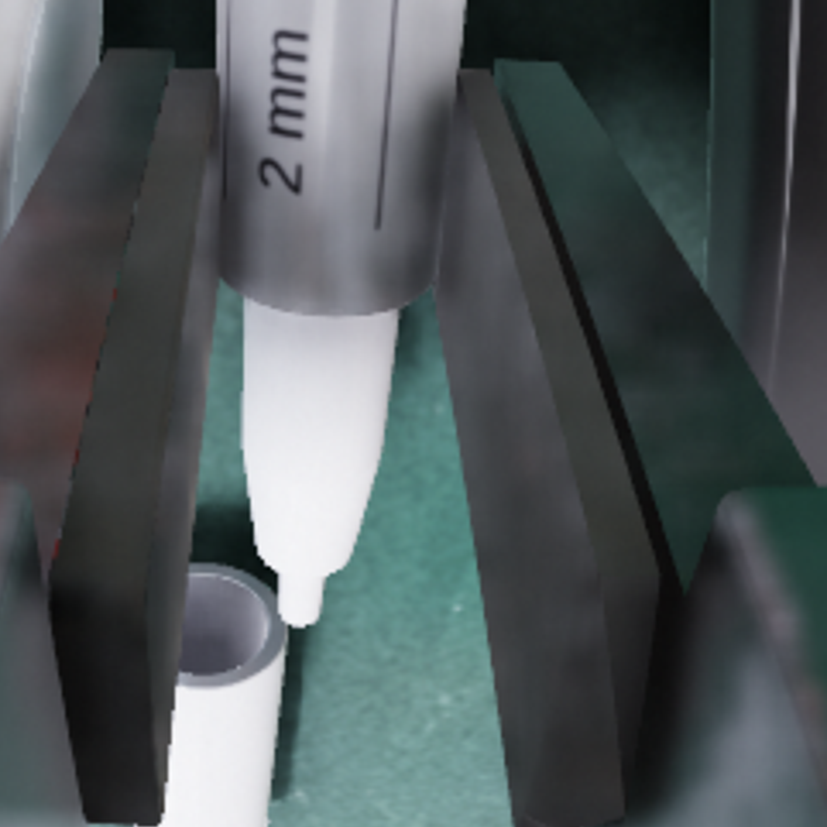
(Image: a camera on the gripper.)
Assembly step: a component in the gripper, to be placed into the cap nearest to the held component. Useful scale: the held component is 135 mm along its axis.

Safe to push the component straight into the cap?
Not yet. Swing the component's rear end 6° nearer to the camera, pivoting on its leading end. Move the component 8 mm to the left and 4 mm further from the camera. Then guide it straight in.
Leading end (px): (298, 621)
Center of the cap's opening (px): (202, 623)
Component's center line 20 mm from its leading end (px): (314, 419)
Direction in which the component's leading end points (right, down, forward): [-0.03, 0.91, 0.42]
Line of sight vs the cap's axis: 40°
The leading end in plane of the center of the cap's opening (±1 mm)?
No
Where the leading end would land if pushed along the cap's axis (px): (294, 667)
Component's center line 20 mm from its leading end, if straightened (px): (316, 436)
